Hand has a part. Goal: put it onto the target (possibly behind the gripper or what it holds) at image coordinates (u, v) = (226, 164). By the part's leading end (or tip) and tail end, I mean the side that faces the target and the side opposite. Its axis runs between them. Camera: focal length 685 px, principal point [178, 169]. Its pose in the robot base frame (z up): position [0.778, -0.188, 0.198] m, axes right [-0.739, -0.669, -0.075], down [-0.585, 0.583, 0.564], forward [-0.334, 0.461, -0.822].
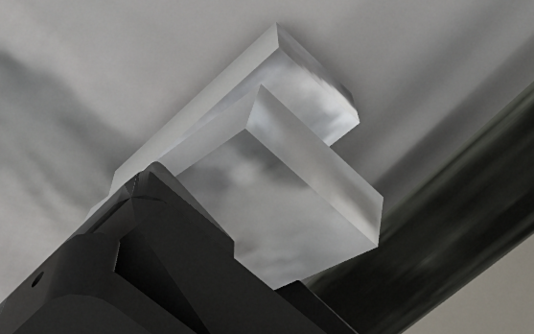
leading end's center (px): [222, 203]
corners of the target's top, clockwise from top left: [105, 202], [278, 45], [361, 122], [184, 260]
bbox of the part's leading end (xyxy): [90, 83, 383, 289]
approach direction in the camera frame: [0.08, -0.56, 0.82]
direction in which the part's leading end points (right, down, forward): [0.29, -0.66, 0.69]
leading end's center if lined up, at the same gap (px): [224, 208]
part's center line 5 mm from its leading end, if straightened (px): [222, 214]
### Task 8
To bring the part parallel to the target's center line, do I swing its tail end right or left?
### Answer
right
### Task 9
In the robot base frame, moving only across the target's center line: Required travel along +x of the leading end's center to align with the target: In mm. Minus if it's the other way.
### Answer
-1.7
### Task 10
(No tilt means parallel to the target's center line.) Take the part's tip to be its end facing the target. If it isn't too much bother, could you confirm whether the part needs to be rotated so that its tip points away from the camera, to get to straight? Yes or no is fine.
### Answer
Yes
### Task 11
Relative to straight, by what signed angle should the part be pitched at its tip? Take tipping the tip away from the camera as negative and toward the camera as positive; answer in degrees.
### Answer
-9°
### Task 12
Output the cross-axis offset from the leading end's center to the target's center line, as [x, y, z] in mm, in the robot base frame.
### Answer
[-1.7, 0.9, 0.0]
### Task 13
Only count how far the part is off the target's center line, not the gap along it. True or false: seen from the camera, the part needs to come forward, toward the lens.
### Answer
False
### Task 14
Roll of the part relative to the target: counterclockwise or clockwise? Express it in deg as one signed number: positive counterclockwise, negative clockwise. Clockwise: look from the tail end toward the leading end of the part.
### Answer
1
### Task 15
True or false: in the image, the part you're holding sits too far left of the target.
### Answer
True
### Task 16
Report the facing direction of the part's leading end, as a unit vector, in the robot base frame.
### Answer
[-0.05, -0.26, -0.96]
